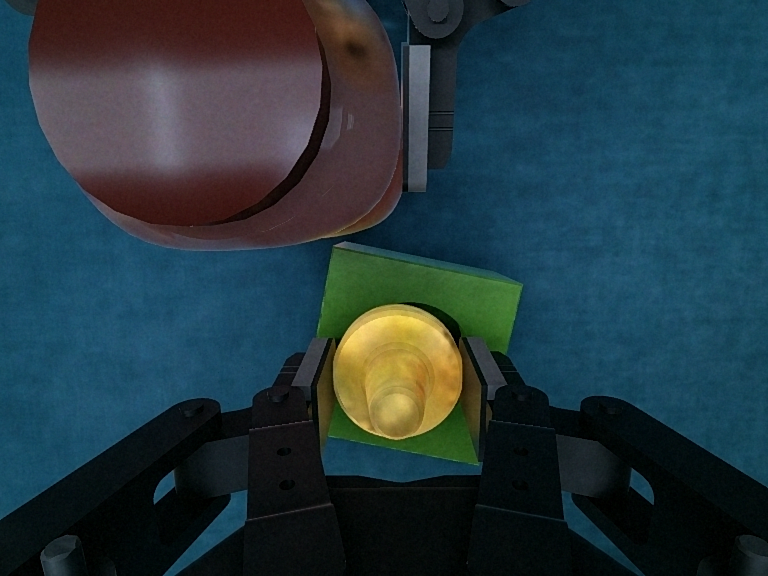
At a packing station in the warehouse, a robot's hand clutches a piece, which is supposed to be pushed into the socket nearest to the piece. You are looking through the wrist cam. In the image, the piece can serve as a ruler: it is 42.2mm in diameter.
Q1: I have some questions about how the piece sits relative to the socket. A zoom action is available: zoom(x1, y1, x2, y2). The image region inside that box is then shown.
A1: zoom(230, 230, 530, 530)
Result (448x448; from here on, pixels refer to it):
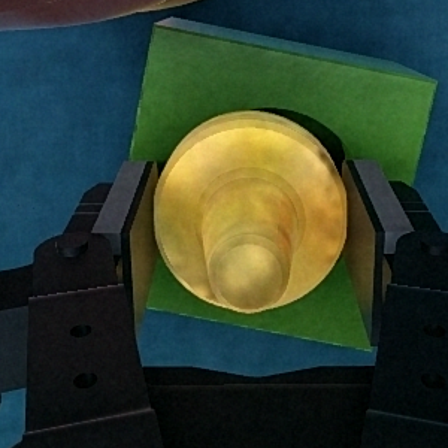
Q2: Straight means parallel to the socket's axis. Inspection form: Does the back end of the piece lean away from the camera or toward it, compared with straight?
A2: The back end leans 3° toward the camera.
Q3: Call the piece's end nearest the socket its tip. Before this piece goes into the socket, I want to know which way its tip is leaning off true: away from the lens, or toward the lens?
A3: Away from the lens
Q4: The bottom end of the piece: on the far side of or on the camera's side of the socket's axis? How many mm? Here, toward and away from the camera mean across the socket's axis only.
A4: Camera's side, 1 mm
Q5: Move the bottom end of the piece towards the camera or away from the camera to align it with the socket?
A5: Away
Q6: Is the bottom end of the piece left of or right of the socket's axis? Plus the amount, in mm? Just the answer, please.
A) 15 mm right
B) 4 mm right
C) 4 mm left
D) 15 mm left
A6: C
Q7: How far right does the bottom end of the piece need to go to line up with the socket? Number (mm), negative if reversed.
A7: 4
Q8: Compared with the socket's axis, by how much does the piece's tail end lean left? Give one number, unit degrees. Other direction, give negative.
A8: 1
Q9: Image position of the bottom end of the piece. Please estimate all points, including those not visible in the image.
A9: [250, 200]
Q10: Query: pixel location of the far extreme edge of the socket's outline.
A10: [279, 291]
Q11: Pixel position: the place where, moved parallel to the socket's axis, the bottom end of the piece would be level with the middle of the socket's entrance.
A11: [249, 198]
